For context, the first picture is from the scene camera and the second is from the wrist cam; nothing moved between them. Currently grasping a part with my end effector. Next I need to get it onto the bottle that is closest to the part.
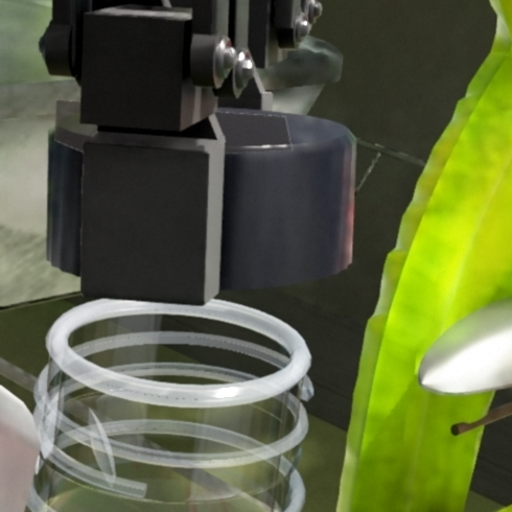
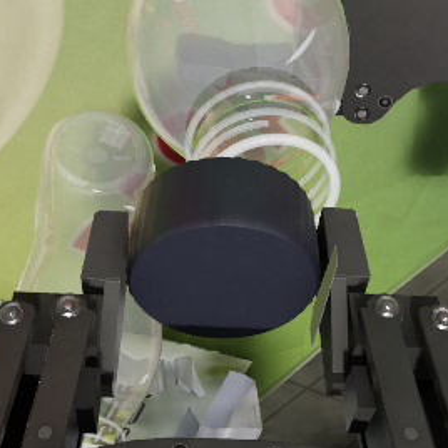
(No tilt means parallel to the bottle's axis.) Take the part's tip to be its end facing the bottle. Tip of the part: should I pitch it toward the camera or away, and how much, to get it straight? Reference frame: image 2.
Away, 5°

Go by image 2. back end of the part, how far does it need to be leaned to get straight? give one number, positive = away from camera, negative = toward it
-5°

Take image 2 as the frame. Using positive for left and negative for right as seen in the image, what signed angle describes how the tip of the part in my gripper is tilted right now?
-6°

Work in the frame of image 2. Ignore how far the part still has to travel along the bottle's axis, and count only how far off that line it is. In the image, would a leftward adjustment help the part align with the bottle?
No

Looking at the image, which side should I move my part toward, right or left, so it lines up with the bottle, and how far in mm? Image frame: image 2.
Right, 11.2 mm

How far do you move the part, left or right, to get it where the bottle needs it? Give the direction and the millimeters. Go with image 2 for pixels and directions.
11.2 mm right
